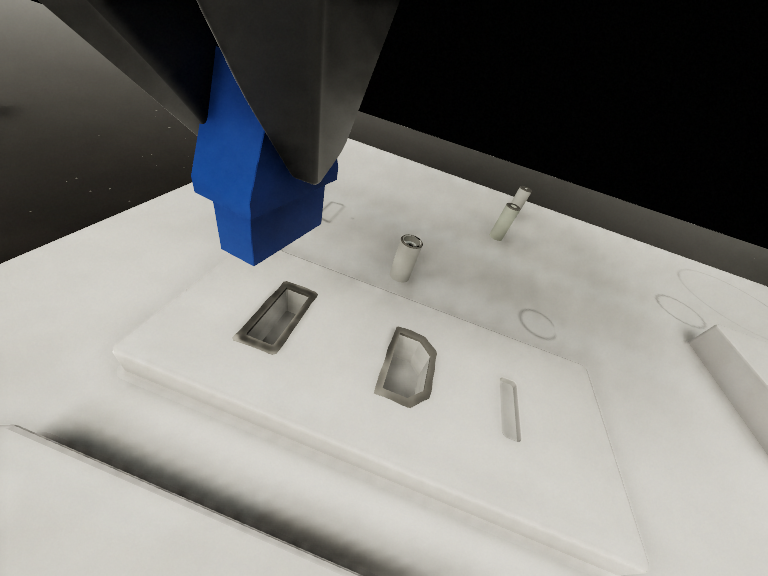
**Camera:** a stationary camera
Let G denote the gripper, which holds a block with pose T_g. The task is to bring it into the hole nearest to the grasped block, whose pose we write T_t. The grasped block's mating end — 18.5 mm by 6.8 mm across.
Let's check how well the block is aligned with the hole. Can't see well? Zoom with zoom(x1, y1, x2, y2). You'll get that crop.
zoom(80, 90, 470, 480)
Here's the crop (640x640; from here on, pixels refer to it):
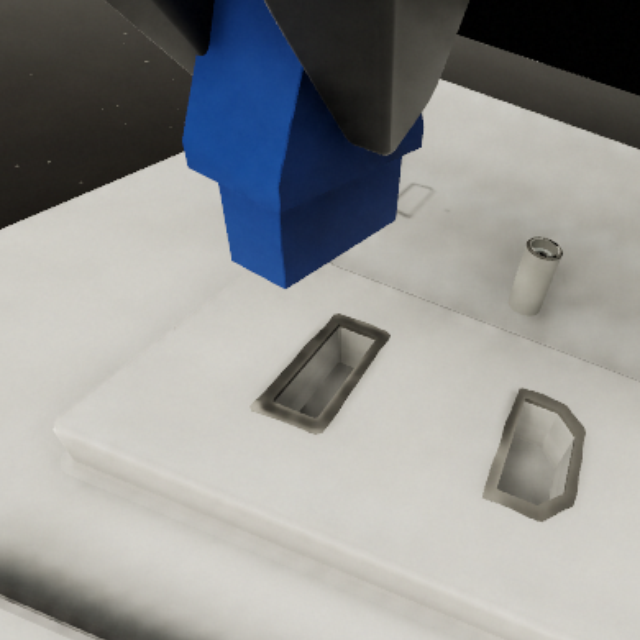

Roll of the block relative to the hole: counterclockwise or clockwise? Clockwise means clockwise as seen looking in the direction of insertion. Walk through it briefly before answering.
Across its leading end, its midline runs from (298, 225) to (348, 250)
Matched to the hole, that would run from (295, 227) to (351, 247)
So it's rolled about 10° clockwise
Answer: clockwise

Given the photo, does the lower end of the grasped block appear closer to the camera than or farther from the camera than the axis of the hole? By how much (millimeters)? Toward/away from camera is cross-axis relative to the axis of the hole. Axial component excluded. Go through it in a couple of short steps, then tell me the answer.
Leading end at (323, 237), hole at (329, 366)
Gap along the axis ≈ 29.8 mm
Pushed straight in, it lands at (324, 399)
Its miss has a component of 33.0 px closer to the camera
Scale that way ≈ 4.92 px/mm
Offset = 33.0 / 4.92 = 6.7 mm
Answer: 6.7 mm closer
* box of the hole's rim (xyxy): [270, 323, 377, 419]
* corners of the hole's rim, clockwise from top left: (339, 323), (377, 337), (316, 419), (270, 401)
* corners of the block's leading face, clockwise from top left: (230, 260), (351, 198), (396, 219), (285, 289)
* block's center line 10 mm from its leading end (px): (321, 152)
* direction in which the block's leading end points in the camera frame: [-0.23, 0.72, 0.65]
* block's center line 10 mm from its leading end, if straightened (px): (322, 152)
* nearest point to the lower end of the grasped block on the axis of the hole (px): (329, 206)
